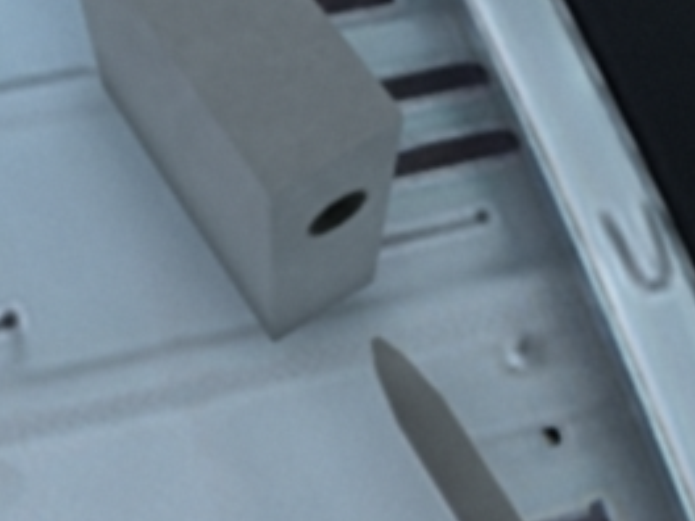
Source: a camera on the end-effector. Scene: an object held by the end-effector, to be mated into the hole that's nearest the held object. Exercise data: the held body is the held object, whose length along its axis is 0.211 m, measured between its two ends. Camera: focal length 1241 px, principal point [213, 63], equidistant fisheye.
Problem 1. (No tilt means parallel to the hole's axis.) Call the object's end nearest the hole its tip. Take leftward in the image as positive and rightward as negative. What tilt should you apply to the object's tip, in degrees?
3°
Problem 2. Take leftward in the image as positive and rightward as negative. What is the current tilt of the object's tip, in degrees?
-3°
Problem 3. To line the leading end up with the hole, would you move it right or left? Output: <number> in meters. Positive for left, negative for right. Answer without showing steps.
-0.0044
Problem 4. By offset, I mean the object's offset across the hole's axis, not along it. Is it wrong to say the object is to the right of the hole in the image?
Yes
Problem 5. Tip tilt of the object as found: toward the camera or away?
As found, the tip is tilted 10° away from the camera.
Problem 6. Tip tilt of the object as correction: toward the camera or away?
As correction, the tip should be tilted 10° toward the camera.
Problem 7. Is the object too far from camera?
No
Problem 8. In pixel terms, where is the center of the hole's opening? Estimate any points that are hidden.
[337, 213]
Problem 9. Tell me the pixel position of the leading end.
[375, 340]
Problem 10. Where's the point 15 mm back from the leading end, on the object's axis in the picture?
[453, 464]
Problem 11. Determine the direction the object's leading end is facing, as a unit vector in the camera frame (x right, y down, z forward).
[-0.43, -0.67, 0.61]
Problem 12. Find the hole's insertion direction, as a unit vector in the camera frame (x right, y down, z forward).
[-0.52, -0.72, 0.45]
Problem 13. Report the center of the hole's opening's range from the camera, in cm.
13.0 cm
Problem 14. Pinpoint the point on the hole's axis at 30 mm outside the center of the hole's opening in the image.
[506, 446]
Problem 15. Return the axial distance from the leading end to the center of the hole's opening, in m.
0.0144 m
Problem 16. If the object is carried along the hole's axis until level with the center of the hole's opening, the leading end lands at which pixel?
[294, 226]
